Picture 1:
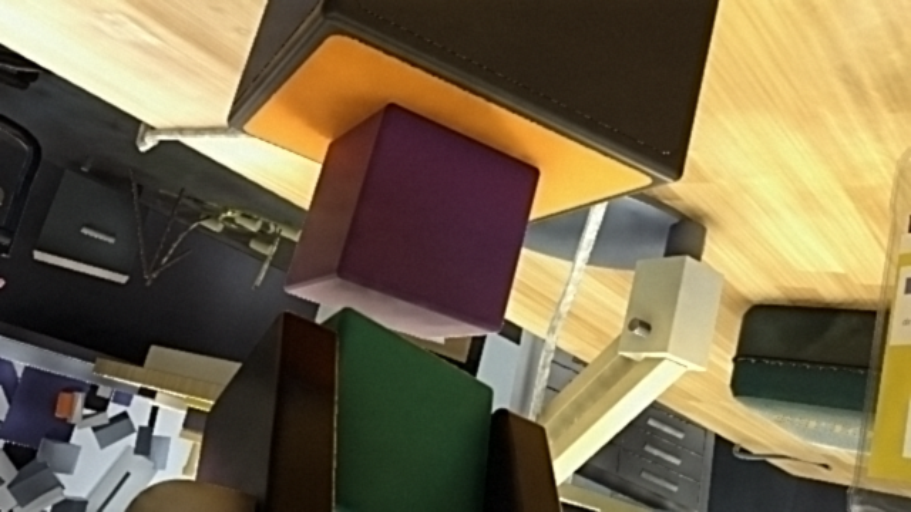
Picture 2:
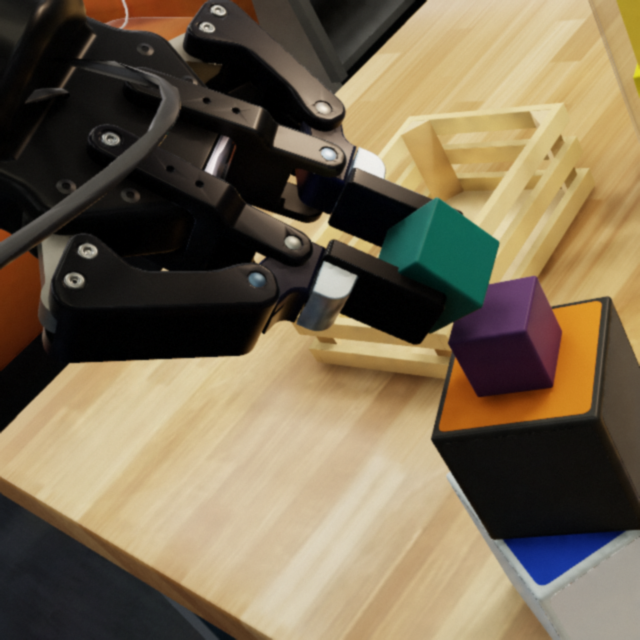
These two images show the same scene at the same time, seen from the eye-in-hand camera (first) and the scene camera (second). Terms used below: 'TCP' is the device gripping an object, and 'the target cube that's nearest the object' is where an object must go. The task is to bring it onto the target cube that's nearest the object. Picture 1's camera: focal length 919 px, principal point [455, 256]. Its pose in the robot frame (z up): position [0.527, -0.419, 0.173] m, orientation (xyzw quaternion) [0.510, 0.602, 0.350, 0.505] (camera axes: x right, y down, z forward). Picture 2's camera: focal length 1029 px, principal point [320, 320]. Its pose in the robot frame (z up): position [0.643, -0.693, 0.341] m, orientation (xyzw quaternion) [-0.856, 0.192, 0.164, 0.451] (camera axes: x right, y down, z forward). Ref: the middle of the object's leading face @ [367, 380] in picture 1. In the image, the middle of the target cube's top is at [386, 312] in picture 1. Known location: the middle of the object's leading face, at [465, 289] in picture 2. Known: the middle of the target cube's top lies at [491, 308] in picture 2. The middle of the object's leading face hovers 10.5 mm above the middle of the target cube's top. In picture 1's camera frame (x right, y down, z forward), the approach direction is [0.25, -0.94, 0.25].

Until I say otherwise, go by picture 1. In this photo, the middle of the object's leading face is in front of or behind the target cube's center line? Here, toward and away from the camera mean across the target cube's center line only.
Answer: In front
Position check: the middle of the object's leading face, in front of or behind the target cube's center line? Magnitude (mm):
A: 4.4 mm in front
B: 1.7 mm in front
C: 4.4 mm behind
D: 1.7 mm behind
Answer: A
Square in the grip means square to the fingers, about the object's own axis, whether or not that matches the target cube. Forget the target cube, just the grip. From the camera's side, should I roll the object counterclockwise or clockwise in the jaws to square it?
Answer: counterclockwise
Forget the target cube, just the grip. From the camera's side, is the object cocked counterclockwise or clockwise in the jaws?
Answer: clockwise
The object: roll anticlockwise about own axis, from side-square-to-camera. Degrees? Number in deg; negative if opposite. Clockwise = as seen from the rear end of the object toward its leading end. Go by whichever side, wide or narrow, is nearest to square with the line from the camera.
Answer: -31
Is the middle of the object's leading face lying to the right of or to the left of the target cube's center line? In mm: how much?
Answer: 0.1 mm right
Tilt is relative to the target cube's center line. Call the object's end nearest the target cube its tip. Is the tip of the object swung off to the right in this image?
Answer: No.
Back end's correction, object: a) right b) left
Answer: b
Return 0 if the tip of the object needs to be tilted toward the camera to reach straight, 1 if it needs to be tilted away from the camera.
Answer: 0
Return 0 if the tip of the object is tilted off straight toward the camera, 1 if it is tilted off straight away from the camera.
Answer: 1
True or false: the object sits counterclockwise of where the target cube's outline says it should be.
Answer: False.
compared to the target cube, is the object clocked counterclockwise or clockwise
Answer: clockwise
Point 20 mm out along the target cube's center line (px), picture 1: [347, 449]
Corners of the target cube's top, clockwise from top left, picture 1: [279, 291], [336, 275], [503, 335], [425, 340]
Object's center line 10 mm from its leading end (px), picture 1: [355, 445]
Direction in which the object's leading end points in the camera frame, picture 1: [0.10, -0.76, 0.64]
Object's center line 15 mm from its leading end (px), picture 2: [427, 262]
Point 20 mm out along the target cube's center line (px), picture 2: [467, 259]
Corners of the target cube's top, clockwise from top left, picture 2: [461, 287], [537, 273], [525, 330], [445, 343]
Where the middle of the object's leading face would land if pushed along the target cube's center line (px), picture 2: [478, 314]
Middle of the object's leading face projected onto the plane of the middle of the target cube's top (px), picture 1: [388, 307]
